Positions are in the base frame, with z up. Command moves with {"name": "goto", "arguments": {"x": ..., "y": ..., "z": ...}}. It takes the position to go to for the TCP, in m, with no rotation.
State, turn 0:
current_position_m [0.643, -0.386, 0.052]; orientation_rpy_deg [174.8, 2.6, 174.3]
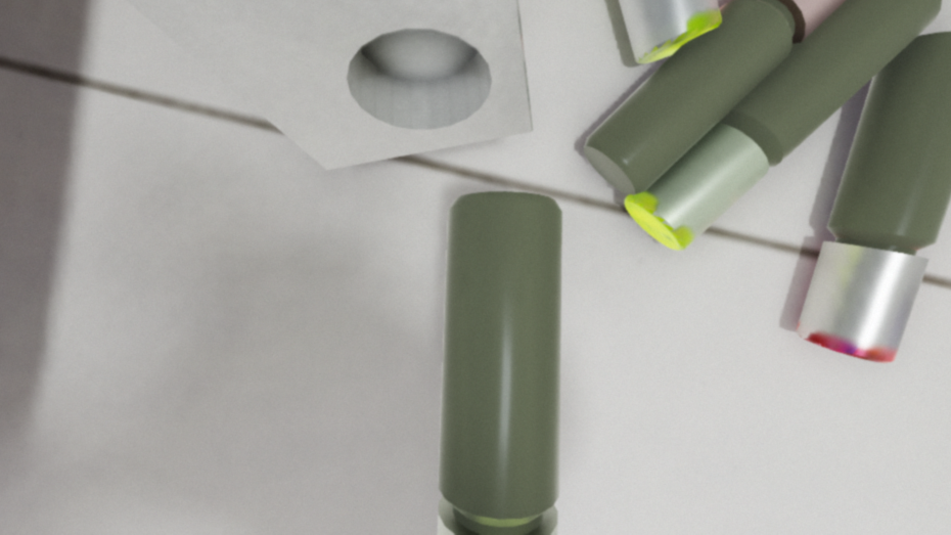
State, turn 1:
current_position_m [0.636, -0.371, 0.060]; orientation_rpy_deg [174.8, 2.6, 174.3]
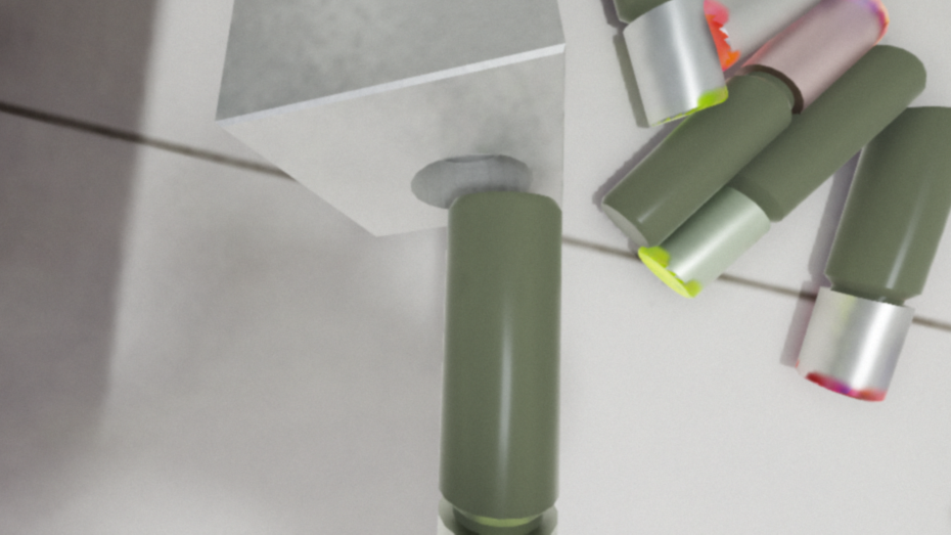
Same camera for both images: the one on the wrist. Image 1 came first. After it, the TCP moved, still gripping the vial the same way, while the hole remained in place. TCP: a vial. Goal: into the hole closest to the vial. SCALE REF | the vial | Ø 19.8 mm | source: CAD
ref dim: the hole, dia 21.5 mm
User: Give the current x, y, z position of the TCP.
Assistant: [0.636, -0.371, 0.060]
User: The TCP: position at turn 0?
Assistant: [0.643, -0.386, 0.052]
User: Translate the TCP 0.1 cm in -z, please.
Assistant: {"name": "goto", "arguments": {"x": 0.636, "y": -0.371, "z": 0.059}}
